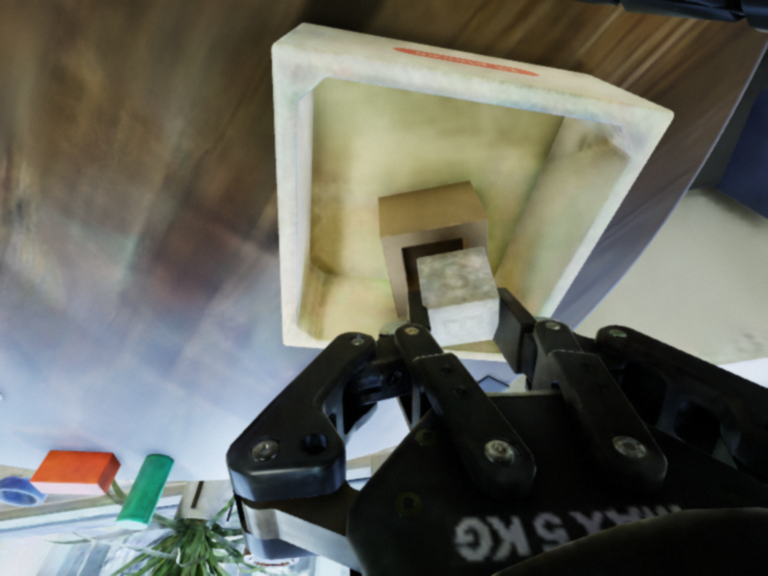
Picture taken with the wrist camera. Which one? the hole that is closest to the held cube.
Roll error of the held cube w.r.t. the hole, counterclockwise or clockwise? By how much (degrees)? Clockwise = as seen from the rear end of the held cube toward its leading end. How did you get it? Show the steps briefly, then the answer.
Across its leading end, its midline runs from [420, 279] to [484, 268]
Matched to the hole, that would run from [420, 278] to [484, 269]
So it's rolled about 2° counterclockwise
Answer: counterclockwise, 2 degrees
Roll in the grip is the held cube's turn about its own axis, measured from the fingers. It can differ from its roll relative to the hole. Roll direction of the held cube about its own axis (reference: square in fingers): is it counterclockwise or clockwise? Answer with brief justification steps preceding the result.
Across its leading end, its midline runs from [420, 279] to [484, 268]
Square in the fingers, that would run from [420, 274] to [483, 273]
So it's rolled about 13° counterclockwise
Answer: counterclockwise
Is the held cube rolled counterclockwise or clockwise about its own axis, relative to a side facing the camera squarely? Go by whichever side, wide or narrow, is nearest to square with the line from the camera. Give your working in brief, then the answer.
Across its leading end, its midline runs from [420, 279] to [484, 268]
Square to the camera, that would run from [421, 280] to [484, 266]
So it's rolled about 4° clockwise
Answer: clockwise
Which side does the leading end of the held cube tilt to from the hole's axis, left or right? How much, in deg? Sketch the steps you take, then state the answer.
Leading end at [452, 273]
30 mm back along its center line: [463, 325]
If it were straight, that would be at [464, 318]
The difference has a component of 2.8 px left
At about 2.44 px/mm, that's 2.8 / 2.44 = 1.1 mm
Its rear end leans asin(1.1 / 30) = 2° that way, so its leading end points right
Answer: right, 2 degrees
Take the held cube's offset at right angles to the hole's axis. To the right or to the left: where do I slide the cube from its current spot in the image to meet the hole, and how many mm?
To the left, 6.3 mm
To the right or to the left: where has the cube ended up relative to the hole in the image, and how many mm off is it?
To the right, 6.3 mm
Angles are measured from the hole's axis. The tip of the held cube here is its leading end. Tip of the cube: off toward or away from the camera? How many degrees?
Toward, 8°
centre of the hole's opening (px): [437, 269]
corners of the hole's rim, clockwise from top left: [400, 248], [468, 236], [470, 288], [409, 297]
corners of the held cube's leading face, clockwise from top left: [416, 257], [483, 244], [484, 288], [425, 298]
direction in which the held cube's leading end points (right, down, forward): [-0.03, -0.75, 0.66]
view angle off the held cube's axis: 48 degrees
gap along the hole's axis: 6.1 mm
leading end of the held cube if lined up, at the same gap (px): [439, 276]
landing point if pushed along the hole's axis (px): [449, 266]
